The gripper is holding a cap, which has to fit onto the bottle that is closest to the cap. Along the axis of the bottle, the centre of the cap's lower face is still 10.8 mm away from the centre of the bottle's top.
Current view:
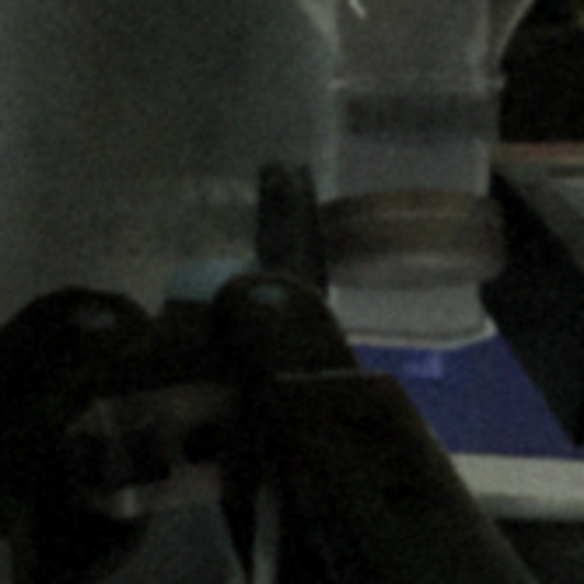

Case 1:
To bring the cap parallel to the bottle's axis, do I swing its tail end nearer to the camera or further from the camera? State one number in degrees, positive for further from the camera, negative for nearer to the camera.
9
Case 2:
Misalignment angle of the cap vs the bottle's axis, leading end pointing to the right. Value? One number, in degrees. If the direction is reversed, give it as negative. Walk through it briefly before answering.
Leading end at (404, 210)
10 mm back along its center line: (408, 281)
If it were straight, that would be at (404, 282)
The difference has a component of 4.0 px to the right
At about 7.38 px/mm, that's 4.0 / 7.38 = 0.5 mm
Its tail end leans asin(0.5 / 10) = 3° that way, so its leading end points to the left
Answer: -3
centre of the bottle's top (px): (415, 140)
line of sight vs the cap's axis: 79°
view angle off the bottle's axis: 84°
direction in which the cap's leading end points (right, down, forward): [-0.01, -0.96, 0.29]
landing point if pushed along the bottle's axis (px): (403, 133)
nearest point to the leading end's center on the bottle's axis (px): (415, 213)
